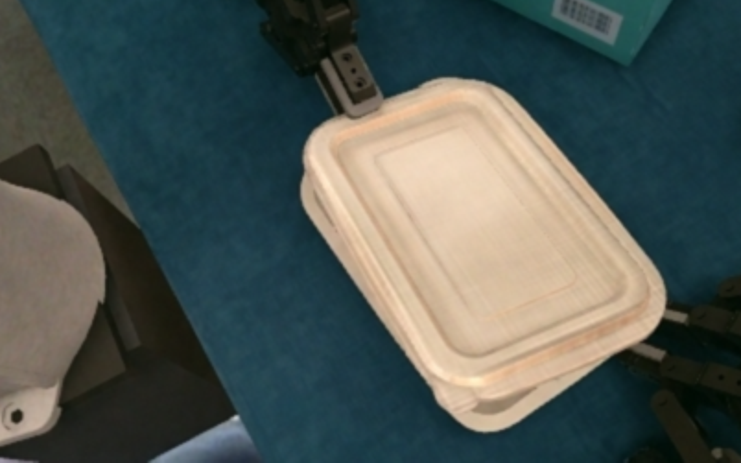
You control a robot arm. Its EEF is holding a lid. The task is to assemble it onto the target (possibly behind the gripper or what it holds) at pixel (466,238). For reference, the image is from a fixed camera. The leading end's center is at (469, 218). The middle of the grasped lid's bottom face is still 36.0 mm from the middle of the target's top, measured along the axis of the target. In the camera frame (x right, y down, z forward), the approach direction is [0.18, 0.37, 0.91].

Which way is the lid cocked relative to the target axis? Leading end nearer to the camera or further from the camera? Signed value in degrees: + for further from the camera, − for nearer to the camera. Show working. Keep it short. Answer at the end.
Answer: If it were straight, the lid would be seen about 18° from end-on
It's seen about 39° from end-on
Its back end leans 39 - 18 = 21° further from the camera, so its leading end points nearer to the camera
Answer: -21
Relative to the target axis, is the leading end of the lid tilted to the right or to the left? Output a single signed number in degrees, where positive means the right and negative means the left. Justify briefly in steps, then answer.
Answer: Leading end at (469, 218)
10 mm back along its center line: (471, 206)
If it were straight, that would be at (469, 212)
The difference has a component of 1.5 px to the right
At about 2.04 px/mm, that's 1.5 / 2.04 = 0.7 mm
Its back end leans asin(0.7 / 10) = 4° that way, so its leading end points to the left
Answer: -4
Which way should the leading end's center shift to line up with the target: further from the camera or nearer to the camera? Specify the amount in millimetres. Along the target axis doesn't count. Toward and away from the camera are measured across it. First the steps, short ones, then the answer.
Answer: Leading end at (469, 218), target at (466, 238)
Gap along the axis ≈ 36.0 mm
Pushed straight on, it lands at (468, 239)
Its miss has a component of 0.1 px nearer to the camera
Scale that way ≈ 1.75 px/mm
Offset = 0.1 / 1.75 = 0.1 mm
Answer: Further, 0.1 mm
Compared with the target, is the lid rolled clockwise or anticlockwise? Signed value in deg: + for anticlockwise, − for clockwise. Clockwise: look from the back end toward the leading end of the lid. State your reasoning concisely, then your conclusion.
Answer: Across its leading end, its midline runs from (353, 261) to (578, 178)
Matched to the target, that would run from (363, 276) to (566, 165)
So it's rolled about 9° clockwise
Answer: -9
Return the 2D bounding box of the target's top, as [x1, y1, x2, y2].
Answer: [302, 79, 651, 427]
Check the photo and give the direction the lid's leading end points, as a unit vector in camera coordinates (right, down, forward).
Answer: [0.05, 0.66, 0.75]
